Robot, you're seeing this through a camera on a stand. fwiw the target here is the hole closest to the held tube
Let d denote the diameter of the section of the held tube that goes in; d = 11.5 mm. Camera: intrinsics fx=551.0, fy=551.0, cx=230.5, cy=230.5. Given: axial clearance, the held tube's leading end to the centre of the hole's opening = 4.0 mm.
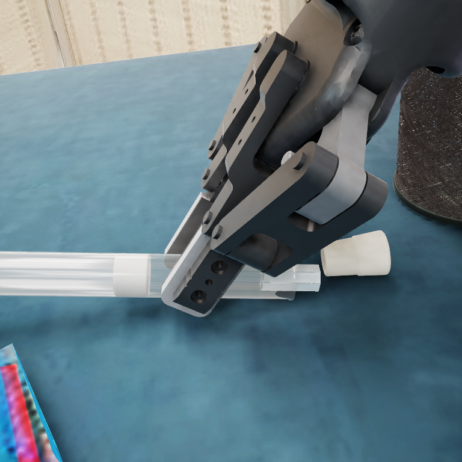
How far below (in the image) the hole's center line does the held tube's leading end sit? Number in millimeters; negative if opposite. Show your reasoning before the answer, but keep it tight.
Leading end at (317, 277), hole at (323, 259)
Gap along the axis ≈ 4.0 mm
Pushed straight in, it lands at (326, 276)
Its miss has a component of 17.0 px toward the bottom of the picture
Scale that way ≈ 2.3 px/mm
Offset = 17.0 / 2.3 = 7.4 mm
Answer: 7.4
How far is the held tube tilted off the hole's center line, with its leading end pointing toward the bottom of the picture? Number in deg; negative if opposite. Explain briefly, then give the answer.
Leading end at (317, 277)
50 mm back along its center line: (202, 276)
If it were straight, that would be at (203, 292)
The difference has a component of 15.8 px toward the top of the picture
At about 2.33 px/mm, that's 15.8 / 2.33 = 6.8 mm
Its rear end leans asin(6.8 / 50) = 8° that way, so its leading end points toward the bottom of the picture
Answer: 8
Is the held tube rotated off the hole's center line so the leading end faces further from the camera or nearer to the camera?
Further
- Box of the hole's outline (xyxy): [320, 245, 326, 274]
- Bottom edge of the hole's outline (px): (325, 274)
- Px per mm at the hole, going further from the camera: 0.3
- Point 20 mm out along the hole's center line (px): (278, 265)
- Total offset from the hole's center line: 7.7 mm
